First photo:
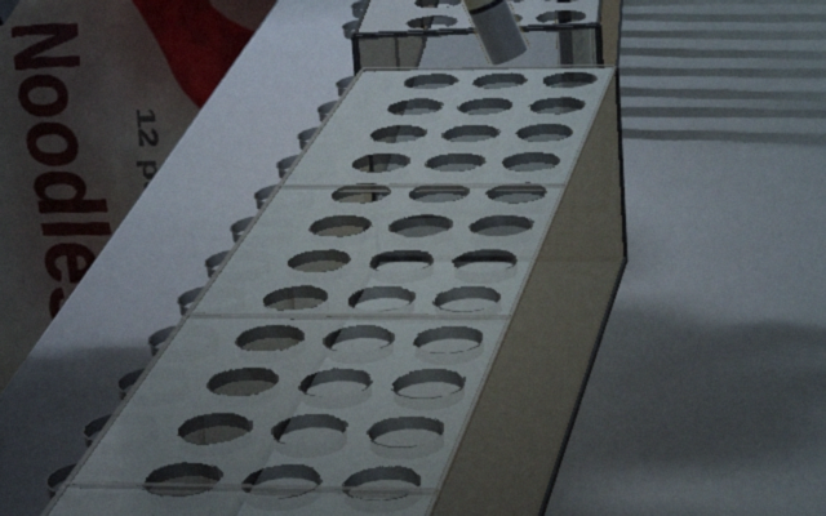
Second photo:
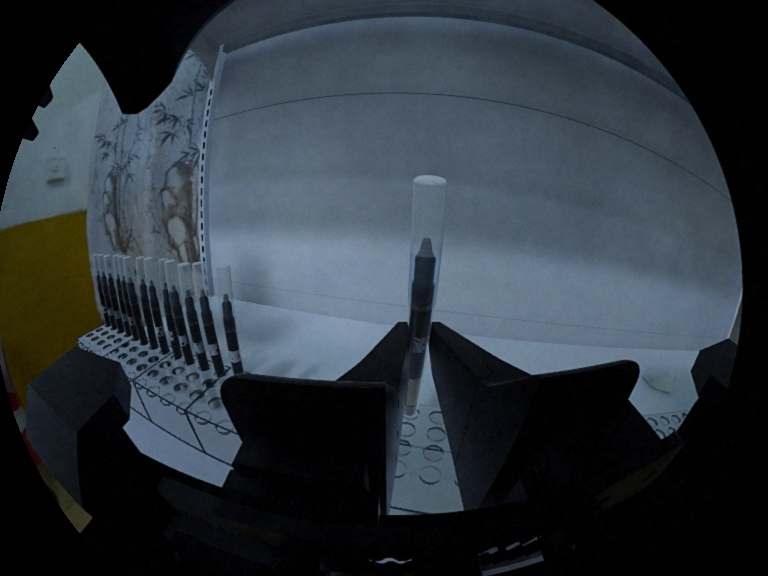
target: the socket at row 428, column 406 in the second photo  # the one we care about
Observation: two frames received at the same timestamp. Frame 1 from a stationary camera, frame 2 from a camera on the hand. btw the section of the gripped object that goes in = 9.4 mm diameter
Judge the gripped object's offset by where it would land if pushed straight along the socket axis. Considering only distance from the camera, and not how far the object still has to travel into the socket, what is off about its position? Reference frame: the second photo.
It is too far from the camera
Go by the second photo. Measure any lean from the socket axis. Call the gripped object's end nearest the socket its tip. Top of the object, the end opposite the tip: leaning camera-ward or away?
Camera-ward
